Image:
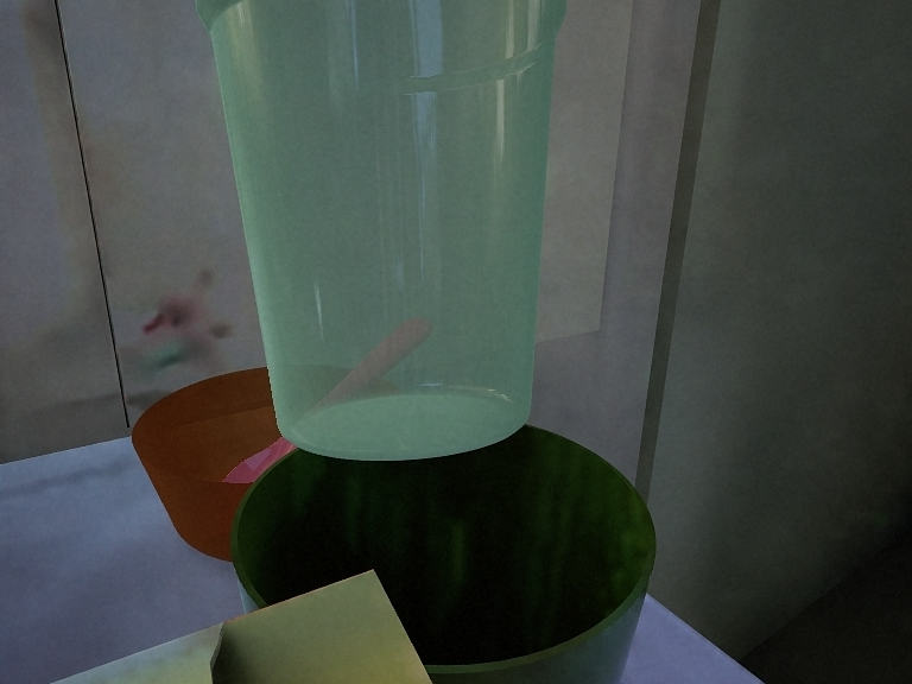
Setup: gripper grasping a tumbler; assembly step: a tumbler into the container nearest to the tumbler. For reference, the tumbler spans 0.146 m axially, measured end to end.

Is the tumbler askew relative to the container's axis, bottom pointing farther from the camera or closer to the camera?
closer
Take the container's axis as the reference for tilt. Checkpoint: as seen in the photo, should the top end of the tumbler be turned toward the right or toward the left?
right
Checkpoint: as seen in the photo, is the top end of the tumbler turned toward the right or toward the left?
left
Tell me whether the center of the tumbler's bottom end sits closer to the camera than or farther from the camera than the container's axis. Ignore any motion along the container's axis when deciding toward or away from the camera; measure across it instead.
farther
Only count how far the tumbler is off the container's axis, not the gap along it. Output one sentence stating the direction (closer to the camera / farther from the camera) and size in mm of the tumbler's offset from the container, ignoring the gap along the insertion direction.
The tumbler is 18.4 mm farther from the camera.
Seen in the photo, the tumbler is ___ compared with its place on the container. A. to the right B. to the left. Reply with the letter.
B
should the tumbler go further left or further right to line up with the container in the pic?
further right
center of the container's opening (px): (444, 502)
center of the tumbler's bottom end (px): (406, 421)
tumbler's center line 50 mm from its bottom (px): (395, 183)
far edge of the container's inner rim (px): (440, 416)
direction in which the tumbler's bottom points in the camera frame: [0.03, 0.99, 0.15]
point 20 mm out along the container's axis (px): (446, 407)
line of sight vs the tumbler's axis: 74°
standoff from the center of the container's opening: 0.81 cm
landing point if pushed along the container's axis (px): (406, 454)
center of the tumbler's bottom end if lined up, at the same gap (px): (445, 465)
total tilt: 10°
